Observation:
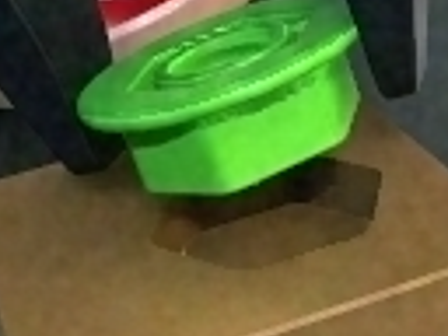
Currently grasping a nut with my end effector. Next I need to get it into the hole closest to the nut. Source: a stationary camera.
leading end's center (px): [255, 144]
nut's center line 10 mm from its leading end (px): [226, 66]
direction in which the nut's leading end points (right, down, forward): [0.32, 0.91, 0.28]
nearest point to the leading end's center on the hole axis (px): [259, 150]
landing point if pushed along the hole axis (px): [265, 199]
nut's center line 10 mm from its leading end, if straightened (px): [241, 65]
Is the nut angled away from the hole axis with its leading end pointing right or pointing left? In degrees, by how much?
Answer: right, 10°
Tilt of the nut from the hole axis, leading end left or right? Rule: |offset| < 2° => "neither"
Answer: right
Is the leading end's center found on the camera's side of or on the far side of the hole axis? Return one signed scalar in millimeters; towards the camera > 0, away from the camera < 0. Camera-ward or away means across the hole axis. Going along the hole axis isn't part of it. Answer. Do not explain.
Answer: -1.7
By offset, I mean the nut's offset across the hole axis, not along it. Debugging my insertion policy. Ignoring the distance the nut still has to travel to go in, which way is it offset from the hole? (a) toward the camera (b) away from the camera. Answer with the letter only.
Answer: b
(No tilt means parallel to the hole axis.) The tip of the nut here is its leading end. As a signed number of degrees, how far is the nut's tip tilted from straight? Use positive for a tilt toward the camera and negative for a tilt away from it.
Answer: +6°
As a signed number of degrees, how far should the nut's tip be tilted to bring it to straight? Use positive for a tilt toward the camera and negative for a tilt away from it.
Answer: -6°
